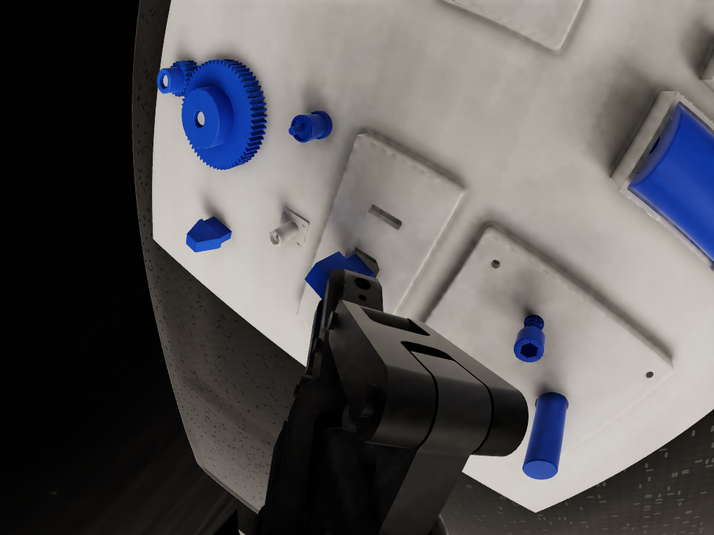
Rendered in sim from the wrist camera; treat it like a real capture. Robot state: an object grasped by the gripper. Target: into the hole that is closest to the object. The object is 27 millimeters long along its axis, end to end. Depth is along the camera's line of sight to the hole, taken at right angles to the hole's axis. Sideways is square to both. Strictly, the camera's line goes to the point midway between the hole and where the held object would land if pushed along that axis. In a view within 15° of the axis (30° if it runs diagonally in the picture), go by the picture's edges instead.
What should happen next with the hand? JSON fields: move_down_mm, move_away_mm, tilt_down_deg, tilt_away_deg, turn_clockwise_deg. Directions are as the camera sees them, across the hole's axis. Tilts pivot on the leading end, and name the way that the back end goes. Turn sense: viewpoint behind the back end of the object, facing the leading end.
{"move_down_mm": -1.8, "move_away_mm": -2.1, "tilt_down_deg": 7, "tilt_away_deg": 1, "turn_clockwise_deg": 0}
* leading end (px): [360, 268]
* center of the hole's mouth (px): [362, 261]
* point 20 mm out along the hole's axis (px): [339, 281]
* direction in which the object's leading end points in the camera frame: [0.55, -0.34, 0.77]
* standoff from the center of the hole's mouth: 1 mm
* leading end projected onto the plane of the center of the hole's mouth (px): [362, 266]
